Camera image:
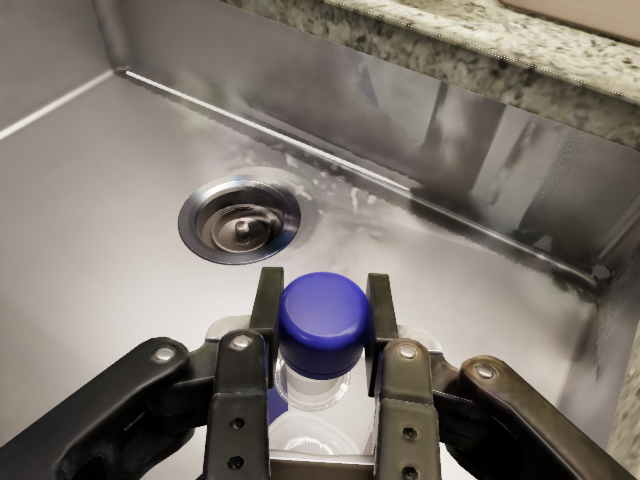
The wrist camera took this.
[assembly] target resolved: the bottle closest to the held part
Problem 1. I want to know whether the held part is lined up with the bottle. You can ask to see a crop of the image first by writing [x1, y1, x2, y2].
[240, 270, 410, 440]
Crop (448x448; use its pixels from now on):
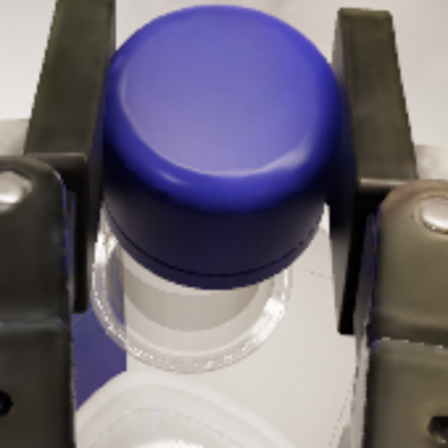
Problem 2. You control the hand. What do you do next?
Swing the held part's tail end 3.4° toward the viewer, pivoting on its bottom. Shift the held part 2 mm to the left. Then guide it straight on.
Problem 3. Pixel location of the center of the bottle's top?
(193,206)
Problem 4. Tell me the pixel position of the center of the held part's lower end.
(213,186)
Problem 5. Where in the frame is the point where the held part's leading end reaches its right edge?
(325,193)
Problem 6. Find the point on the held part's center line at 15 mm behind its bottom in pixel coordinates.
(219,123)
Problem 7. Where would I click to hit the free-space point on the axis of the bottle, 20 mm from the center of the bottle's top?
(196,132)
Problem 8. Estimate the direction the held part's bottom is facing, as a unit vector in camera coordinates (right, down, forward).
[-0.05, 0.68, 0.73]
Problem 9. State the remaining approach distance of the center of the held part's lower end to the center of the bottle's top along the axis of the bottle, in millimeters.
7 mm
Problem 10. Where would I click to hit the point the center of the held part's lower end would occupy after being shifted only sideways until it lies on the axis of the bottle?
(194,183)
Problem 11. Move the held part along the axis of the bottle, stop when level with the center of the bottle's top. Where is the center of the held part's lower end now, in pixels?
(211,209)
